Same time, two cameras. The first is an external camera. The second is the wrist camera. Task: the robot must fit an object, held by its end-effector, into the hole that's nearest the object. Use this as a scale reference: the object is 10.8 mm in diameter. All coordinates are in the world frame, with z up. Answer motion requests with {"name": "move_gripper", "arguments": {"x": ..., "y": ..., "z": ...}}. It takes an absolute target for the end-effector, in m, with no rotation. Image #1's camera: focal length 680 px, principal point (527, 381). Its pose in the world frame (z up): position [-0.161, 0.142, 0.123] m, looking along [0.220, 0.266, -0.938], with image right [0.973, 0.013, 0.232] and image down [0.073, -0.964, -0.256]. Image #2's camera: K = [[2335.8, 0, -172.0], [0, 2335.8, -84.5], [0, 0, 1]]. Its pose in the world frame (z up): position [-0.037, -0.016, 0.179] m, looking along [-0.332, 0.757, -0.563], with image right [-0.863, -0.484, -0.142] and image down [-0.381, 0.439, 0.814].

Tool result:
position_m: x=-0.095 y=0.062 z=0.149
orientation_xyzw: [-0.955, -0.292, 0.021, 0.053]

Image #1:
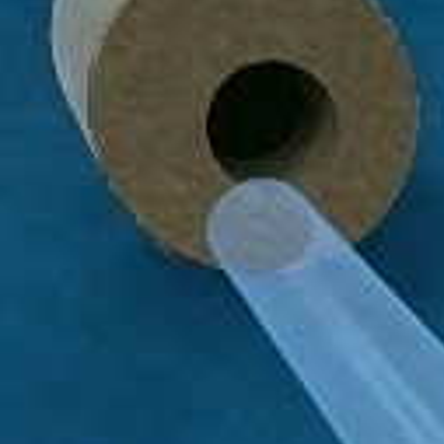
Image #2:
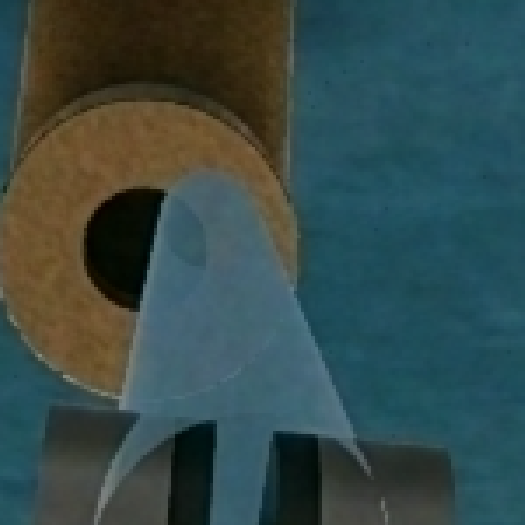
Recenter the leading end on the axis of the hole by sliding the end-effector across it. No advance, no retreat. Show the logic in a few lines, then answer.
Now at x=-0.095 y=0.062 z=0.149
Move by x=0.004 y=0.006 z=0.004
x: -0.095 + 0.004 = -0.091
y: 0.062 + 0.006 = 0.068
z: 0.149 + 0.004 = 0.153
Answer: {"name": "move_gripper", "arguments": {"x": -0.091, "y": 0.068, "z": 0.153}}
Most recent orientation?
[-0.955, -0.292, 0.021, 0.053]
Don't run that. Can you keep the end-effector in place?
{"name": "move_gripper", "arguments": {"x": -0.095, "y": 0.062, "z": 0.149}}
